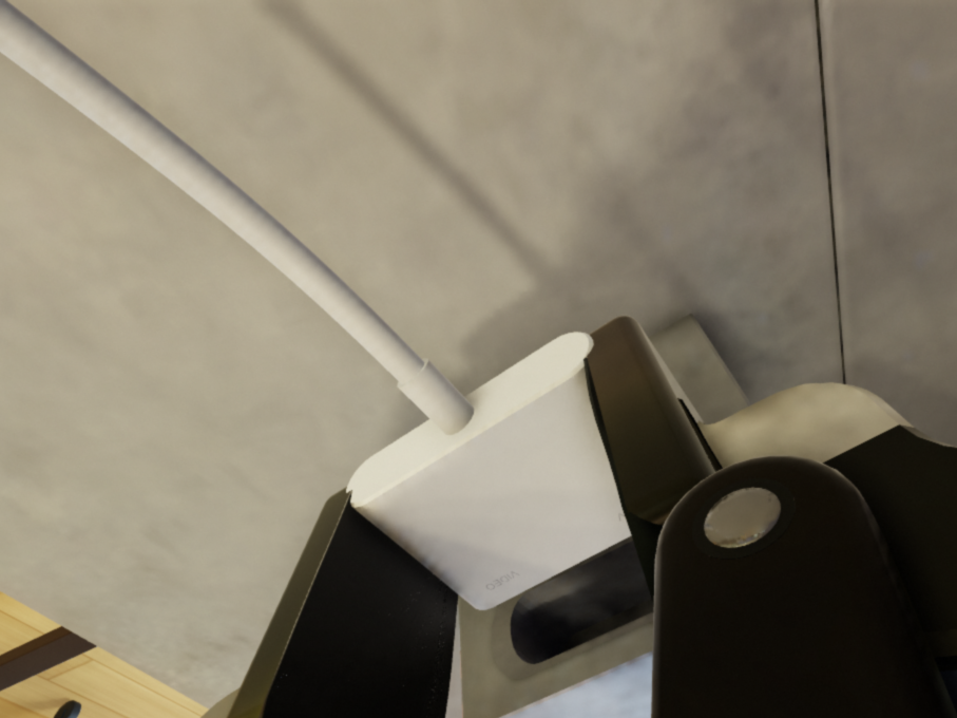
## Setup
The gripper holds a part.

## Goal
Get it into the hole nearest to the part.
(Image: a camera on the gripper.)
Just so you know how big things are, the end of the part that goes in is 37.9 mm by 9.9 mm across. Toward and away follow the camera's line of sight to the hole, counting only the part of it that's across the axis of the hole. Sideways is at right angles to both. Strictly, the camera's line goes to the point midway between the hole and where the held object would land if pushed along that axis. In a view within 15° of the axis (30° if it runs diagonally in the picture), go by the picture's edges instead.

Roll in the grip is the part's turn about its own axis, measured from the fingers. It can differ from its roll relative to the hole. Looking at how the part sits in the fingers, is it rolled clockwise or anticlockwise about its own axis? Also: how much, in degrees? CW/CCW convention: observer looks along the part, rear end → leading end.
1.2° clockwise

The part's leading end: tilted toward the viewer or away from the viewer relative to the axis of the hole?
toward

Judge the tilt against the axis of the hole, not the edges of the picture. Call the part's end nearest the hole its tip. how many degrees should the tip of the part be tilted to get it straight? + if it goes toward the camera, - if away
-3.8°

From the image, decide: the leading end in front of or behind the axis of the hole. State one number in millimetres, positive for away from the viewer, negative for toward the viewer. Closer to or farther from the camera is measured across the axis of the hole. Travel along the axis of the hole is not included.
-3.1

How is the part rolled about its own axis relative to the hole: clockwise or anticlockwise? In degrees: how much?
0.3° clockwise

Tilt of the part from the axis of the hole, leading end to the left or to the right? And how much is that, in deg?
0.8° right

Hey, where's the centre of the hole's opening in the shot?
(617, 586)

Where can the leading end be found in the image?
(577, 541)

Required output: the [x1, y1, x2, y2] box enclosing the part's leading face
[472, 468, 694, 611]

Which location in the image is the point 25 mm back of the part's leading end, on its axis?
(469, 435)

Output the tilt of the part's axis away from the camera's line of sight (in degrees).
46.3

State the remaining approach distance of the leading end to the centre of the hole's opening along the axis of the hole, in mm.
17.5 mm

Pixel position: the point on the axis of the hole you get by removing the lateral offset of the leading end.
(564, 532)

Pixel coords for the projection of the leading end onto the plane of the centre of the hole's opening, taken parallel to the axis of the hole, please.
(629, 595)
